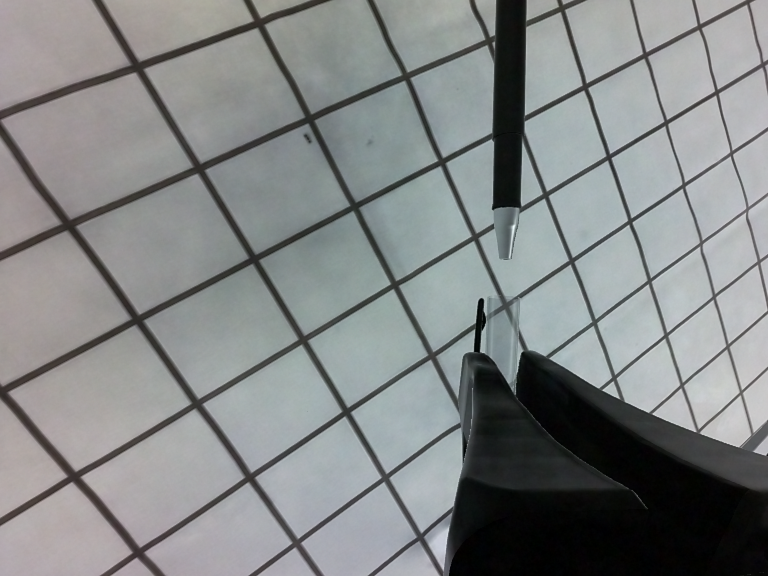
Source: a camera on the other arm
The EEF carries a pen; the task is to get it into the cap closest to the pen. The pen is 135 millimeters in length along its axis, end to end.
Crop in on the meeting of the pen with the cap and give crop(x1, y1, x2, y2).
crop(420, 180, 590, 350)
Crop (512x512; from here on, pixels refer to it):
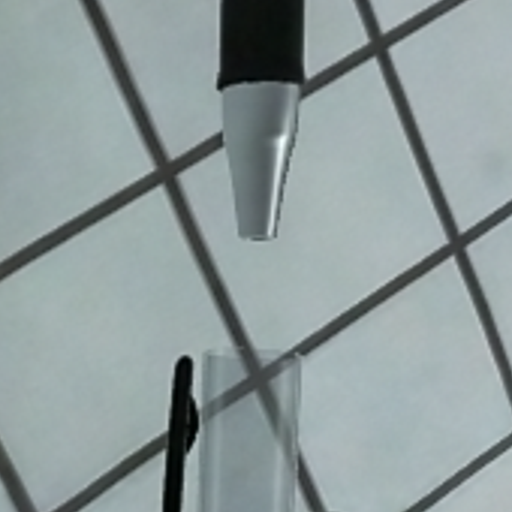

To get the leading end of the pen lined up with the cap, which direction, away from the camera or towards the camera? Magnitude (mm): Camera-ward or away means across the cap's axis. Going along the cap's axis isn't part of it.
Unclear from this view: somewhere between 2.0 mm towards and 10.0 mm away. A closer look or another angle would help.

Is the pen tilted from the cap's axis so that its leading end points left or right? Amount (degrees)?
right, 1 deg

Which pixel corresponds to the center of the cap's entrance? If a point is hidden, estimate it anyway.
(252, 353)

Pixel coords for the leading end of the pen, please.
(257, 240)

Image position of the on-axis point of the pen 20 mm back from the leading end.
(261, 41)

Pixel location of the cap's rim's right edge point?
(299, 355)

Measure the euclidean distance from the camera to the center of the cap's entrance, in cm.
11.9 cm

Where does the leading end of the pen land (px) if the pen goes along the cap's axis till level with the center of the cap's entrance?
(251, 354)

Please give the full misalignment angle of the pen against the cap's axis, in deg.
5 deg
